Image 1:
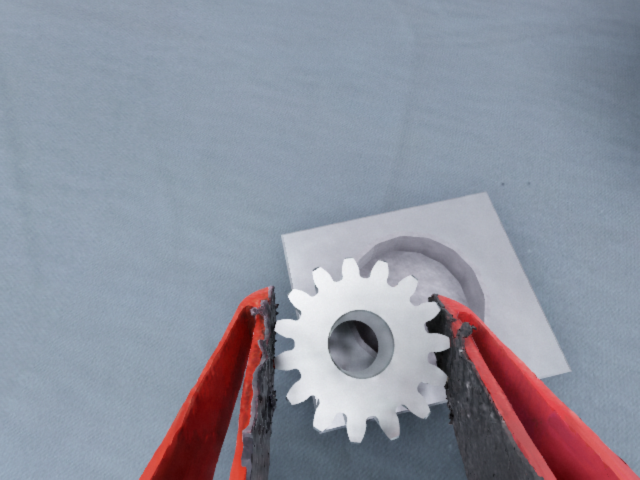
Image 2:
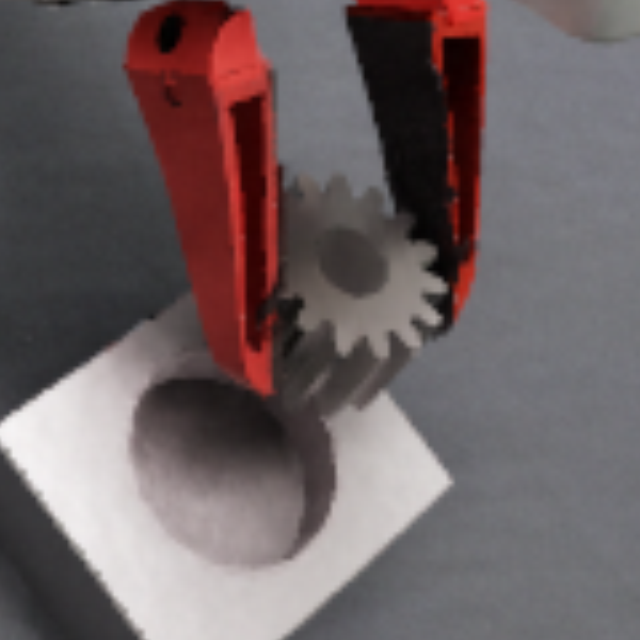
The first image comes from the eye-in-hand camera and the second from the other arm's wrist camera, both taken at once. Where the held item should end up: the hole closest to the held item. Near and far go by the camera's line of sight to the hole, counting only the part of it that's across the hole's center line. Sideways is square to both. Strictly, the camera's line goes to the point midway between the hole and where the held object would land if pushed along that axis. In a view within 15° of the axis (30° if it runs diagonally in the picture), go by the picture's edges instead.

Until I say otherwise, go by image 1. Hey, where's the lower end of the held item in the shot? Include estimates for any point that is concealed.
x=353, y=345
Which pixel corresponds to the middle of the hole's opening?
x=415, y=297
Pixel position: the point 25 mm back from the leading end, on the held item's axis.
x=360, y=343
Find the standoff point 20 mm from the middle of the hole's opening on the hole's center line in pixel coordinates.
x=430, y=281
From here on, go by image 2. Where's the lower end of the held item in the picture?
x=303, y=327
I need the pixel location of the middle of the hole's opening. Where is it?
x=236, y=456
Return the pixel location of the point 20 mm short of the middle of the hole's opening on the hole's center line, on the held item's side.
x=278, y=421
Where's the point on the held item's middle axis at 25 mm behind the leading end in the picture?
x=351, y=262
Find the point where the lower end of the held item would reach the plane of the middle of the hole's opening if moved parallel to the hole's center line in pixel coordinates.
x=282, y=347
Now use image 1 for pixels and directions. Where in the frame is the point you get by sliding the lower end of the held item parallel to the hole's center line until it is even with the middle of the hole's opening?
x=351, y=349
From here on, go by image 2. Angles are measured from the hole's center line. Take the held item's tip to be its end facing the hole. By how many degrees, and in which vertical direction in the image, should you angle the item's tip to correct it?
6° up
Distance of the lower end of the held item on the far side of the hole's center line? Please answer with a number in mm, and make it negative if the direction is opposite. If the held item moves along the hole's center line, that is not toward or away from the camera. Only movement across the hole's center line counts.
26.6
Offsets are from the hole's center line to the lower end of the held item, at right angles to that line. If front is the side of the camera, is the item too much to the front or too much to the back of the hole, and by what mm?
Too much to the back, 26.6 mm.
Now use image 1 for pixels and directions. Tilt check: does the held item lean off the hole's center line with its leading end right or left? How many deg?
left, 1 degree
